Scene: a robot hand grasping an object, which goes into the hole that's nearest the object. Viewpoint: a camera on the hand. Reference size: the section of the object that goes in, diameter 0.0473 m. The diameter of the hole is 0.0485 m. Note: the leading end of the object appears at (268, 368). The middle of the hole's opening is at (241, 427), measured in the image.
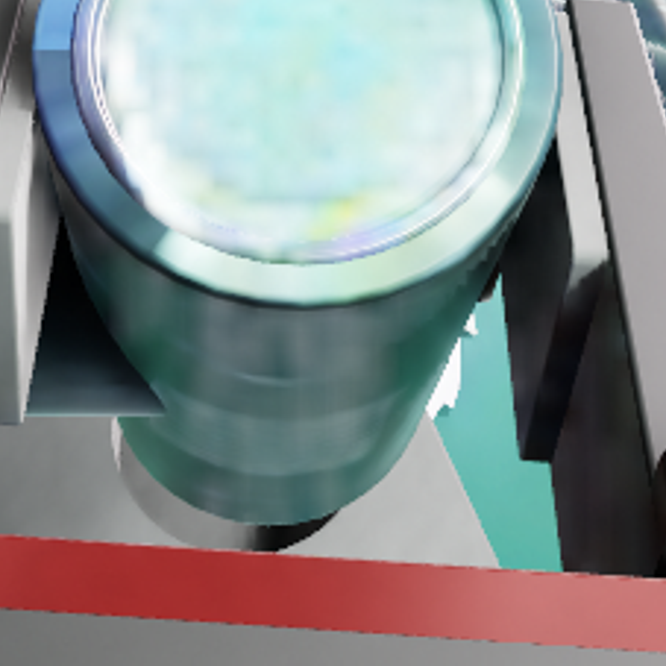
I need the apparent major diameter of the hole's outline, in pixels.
257 px

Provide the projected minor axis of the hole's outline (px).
249 px

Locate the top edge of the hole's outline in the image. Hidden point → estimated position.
(241, 304)

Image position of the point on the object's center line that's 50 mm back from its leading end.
(278, 262)

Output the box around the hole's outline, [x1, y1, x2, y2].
[112, 305, 368, 556]

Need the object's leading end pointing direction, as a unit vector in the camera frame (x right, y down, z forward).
[-0.03, 0.33, 0.94]

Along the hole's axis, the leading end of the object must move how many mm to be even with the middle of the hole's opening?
Unclear when looking along the axis: roughly 56 to 90 mm. A side view would help.

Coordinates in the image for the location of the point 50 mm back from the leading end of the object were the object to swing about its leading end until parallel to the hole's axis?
(283, 261)

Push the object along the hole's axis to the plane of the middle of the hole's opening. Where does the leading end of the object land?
(254, 466)

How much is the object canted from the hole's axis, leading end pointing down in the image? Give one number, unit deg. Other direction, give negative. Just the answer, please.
-0.2

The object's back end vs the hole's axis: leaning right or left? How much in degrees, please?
Left, 0.7°

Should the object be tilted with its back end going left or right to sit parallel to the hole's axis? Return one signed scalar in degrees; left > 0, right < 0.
-0.7

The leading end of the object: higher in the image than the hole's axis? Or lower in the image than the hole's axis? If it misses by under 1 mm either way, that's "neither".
Lower

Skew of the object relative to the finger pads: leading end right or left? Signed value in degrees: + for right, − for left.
+1.3

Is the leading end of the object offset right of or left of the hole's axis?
Right
